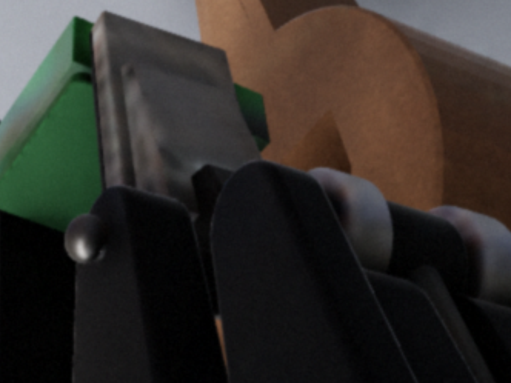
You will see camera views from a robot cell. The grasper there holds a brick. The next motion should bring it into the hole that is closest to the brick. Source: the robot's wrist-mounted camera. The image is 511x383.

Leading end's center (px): (208, 186)
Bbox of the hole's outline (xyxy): [215, 107, 356, 304]
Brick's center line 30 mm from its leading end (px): (33, 118)
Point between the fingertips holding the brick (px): (100, 133)
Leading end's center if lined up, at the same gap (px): (172, 174)
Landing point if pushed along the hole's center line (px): (321, 221)
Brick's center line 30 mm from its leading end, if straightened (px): (32, 130)

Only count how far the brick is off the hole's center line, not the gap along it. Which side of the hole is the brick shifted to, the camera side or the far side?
The camera side, 12.2 mm.

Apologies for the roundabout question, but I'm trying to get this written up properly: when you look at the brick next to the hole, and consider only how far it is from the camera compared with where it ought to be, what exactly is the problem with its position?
It's too close to the camera

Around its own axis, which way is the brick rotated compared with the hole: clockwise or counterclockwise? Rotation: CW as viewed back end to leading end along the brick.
Clockwise

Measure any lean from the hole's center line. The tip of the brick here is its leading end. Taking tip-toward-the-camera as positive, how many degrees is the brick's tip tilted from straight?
2.4 degrees

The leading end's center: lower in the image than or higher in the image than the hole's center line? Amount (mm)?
0.0 mm

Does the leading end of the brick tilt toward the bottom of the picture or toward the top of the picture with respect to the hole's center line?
Down
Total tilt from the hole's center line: 4.2 deg
